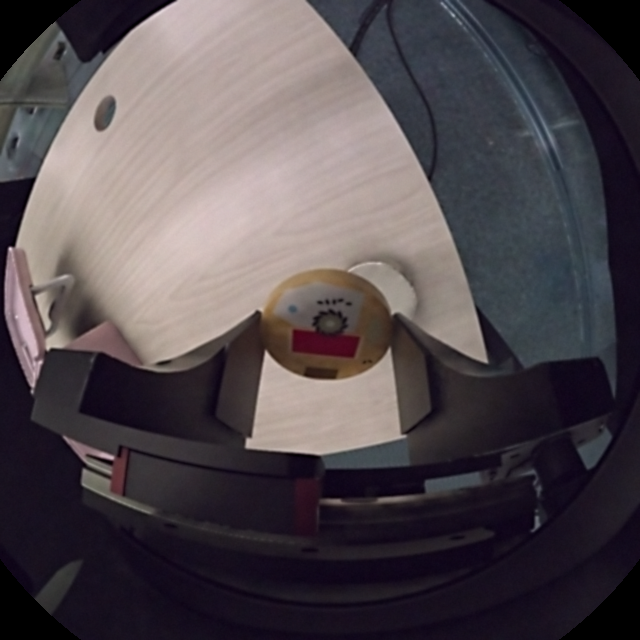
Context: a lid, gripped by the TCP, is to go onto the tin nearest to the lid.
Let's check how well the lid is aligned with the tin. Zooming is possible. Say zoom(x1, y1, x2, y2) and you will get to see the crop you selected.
zoom(170, 120, 460, 410)
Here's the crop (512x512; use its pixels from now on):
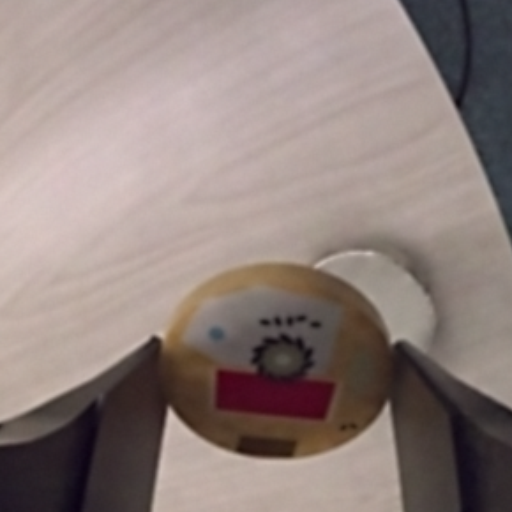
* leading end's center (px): [276, 364]
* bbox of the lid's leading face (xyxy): [162, 262, 391, 440]
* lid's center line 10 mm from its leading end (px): [275, 387]
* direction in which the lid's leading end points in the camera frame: [0.04, -0.62, 0.78]
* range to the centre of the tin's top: 21.4 cm
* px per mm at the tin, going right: 2.3
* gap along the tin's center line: 69.9 mm
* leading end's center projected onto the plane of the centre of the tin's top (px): [305, 295]
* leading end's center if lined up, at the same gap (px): [354, 406]
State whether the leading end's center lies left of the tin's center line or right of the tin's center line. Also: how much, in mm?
left, 26.2 mm
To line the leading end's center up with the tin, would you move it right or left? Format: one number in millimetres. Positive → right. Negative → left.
26.2
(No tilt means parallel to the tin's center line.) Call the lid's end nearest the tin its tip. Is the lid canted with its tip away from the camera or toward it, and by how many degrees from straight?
Tip toward the camera, 12°
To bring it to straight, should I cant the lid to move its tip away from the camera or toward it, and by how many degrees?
Tip away from the camera, 12°
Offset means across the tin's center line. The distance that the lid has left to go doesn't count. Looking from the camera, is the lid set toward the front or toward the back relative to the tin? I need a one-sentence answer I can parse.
It is set toward the front.
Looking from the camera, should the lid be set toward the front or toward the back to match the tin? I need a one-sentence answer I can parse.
It should be set toward the back.
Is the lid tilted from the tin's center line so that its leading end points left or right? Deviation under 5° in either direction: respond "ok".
left
